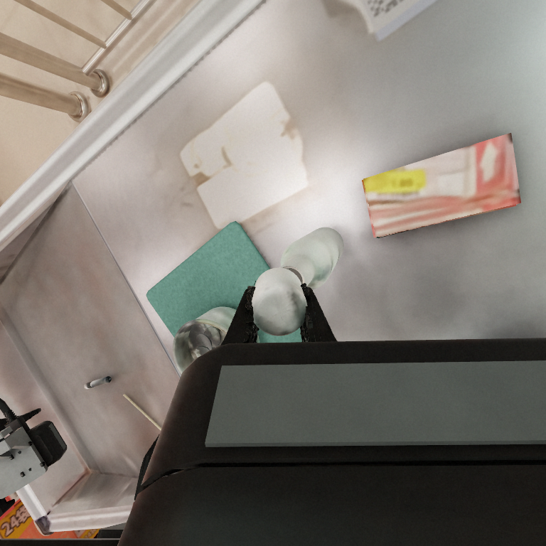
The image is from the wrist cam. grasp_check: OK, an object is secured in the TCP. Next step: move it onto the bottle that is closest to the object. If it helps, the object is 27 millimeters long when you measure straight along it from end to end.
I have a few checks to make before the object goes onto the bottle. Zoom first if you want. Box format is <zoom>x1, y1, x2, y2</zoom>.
<zoom>240, 230, 340, 330</zoom>
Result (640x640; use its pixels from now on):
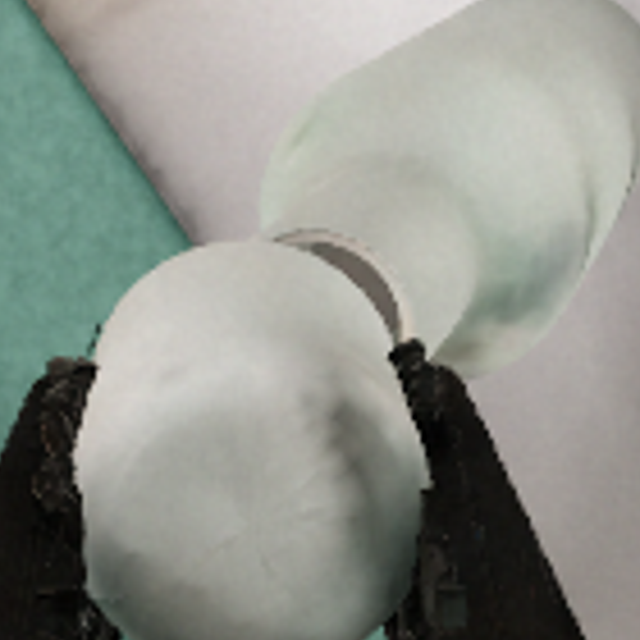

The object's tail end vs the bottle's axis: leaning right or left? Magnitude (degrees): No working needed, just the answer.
Right, 18°

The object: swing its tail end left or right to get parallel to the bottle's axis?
Left

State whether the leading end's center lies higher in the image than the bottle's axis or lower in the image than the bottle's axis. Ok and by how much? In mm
Higher, 0.4 mm
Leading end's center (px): [245, 390]
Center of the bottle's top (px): [316, 325]
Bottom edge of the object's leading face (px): [244, 534]
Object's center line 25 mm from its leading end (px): [248, 514]
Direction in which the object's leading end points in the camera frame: [0.01, -0.26, 0.97]
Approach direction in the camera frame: [0.32, -0.24, 0.92]
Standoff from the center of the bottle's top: 20.0 mm
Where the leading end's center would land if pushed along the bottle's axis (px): [315, 321]
